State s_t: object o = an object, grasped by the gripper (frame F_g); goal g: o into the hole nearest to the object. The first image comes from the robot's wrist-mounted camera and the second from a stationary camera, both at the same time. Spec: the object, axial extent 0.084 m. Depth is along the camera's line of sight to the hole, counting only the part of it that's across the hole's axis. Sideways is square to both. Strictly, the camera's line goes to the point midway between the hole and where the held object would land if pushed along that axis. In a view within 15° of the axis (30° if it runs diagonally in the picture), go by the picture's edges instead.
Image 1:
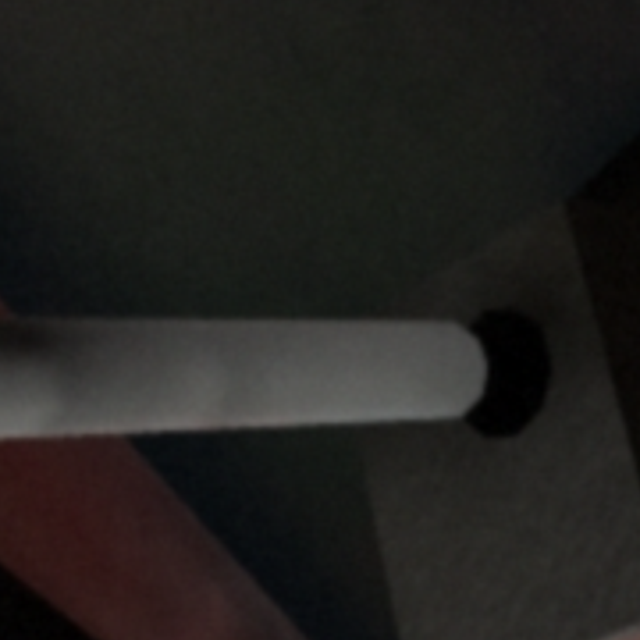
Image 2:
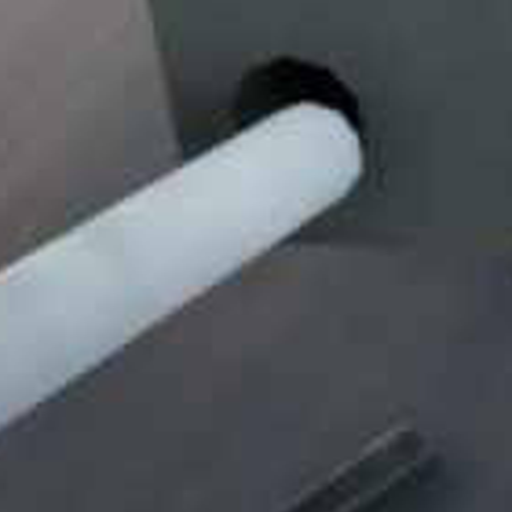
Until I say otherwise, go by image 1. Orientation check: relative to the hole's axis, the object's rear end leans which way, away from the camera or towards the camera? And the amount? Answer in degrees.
6 degrees towards

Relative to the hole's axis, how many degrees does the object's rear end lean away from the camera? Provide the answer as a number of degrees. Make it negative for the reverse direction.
-6

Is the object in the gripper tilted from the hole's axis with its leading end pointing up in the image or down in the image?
up

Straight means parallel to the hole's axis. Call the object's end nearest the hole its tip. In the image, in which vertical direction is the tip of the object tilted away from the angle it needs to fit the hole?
Up

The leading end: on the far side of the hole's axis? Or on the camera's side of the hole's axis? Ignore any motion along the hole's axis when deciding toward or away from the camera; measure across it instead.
far side
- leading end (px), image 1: [453, 369]
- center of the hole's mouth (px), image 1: [500, 372]
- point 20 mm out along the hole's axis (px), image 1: [277, 341]
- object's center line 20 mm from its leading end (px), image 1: [247, 373]
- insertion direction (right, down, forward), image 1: [0.73, 0.19, 0.65]
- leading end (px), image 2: [318, 149]
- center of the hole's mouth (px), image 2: [295, 123]
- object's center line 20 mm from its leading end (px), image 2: [139, 260]
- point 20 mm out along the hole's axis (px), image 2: [143, 272]
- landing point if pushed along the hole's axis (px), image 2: [331, 135]
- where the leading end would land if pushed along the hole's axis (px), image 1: [474, 372]

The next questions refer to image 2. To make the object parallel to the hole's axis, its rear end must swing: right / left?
right

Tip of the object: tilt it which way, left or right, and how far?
8° to the left
